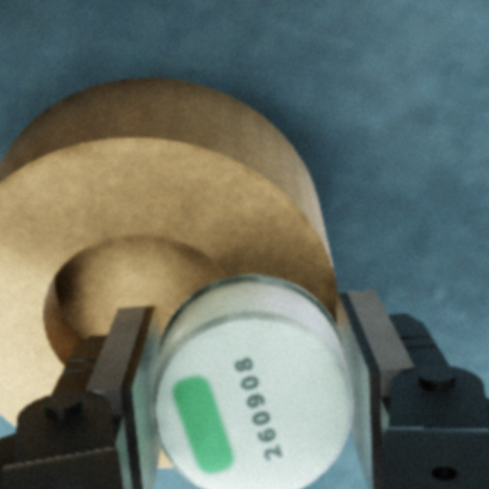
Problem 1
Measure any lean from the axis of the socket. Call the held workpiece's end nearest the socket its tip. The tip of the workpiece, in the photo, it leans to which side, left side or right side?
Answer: right

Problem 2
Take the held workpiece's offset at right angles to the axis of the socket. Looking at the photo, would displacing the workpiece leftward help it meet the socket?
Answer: Yes

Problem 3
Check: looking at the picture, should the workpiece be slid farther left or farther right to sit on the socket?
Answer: Farther left

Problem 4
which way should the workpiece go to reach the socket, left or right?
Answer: left

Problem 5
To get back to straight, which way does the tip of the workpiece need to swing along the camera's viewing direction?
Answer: Toward the camera

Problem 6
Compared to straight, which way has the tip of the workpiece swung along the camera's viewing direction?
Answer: Away from the camera

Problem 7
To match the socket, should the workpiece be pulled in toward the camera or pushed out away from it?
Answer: Pulled in

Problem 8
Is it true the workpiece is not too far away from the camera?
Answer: No
